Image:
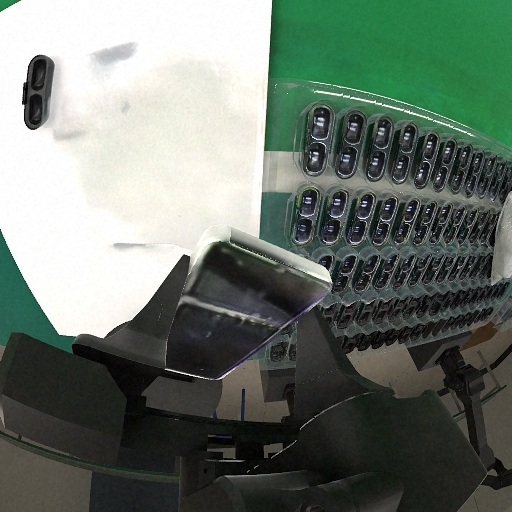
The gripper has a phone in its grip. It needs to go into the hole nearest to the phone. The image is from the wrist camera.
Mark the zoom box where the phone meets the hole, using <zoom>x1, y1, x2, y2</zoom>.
<zoom>90, 150, 370, 430</zoom>
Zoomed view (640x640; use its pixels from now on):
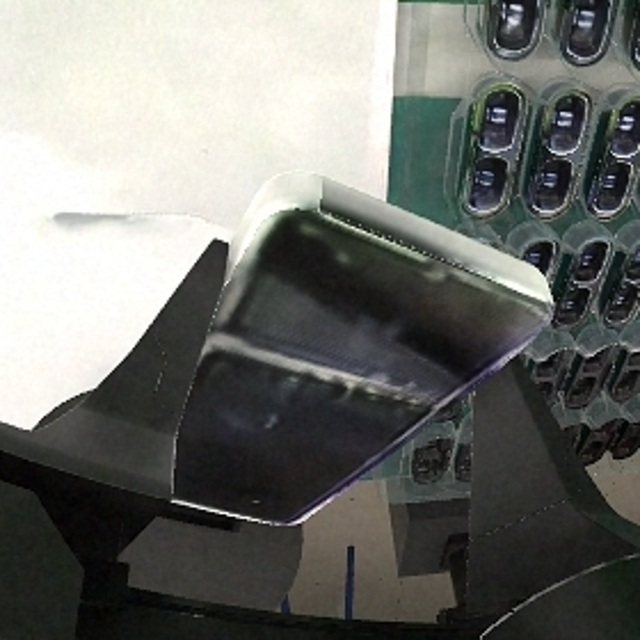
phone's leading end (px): (208, 498)
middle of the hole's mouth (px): (160, 505)
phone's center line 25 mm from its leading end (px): (227, 478)
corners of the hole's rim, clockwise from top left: (80, 472), (241, 509), (241, 533), (75, 496)
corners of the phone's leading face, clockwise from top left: (132, 466), (284, 502), (283, 526), (127, 491)
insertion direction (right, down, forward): [-0.44, 0.74, 0.50]
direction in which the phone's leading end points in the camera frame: [-0.50, 0.64, 0.58]
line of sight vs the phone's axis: 25.5 degrees
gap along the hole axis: 35 mm
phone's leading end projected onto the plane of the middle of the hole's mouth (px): (191, 531)
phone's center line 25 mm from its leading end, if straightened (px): (223, 471)
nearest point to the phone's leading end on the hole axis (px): (174, 469)
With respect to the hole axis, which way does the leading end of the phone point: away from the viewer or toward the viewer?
away
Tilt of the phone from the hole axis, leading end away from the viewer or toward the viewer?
away
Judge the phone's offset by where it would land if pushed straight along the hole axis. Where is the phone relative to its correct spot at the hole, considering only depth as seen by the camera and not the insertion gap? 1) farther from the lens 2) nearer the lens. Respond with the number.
2
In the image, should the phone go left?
Yes
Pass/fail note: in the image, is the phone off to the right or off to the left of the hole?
Off to the right
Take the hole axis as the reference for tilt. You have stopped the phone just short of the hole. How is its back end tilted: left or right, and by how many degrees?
Right, 5.4°
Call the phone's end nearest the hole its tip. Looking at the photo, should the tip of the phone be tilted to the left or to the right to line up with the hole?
To the right.
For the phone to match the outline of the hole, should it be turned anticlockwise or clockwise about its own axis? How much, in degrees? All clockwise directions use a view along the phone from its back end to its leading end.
0.0 degrees
